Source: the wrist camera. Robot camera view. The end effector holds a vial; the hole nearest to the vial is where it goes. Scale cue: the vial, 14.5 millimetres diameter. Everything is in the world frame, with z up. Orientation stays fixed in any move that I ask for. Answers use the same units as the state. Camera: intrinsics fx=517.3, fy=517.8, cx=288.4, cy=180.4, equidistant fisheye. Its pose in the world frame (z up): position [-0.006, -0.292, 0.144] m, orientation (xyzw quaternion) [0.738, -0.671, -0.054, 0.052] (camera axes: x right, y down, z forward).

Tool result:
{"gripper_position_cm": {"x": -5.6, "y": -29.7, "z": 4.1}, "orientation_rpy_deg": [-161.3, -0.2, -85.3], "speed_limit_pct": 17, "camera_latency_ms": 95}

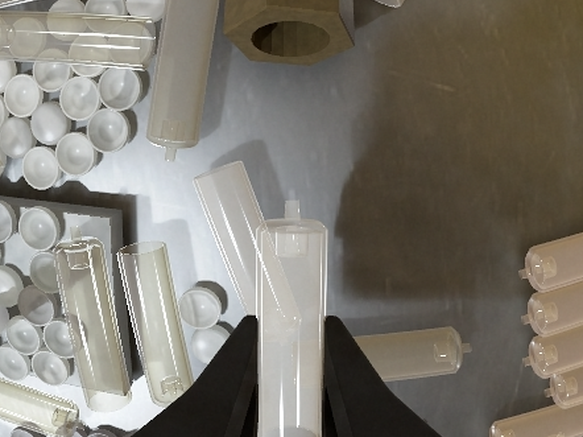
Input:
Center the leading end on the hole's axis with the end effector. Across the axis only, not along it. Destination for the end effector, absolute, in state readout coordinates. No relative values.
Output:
{"x": -5.5, "y": -29.6, "z": 4.4}
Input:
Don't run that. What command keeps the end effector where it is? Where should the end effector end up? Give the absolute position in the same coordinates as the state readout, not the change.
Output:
{"x": -5.6, "y": -29.7, "z": 4.1}
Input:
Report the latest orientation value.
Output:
[-161.3, -0.2, -85.3]
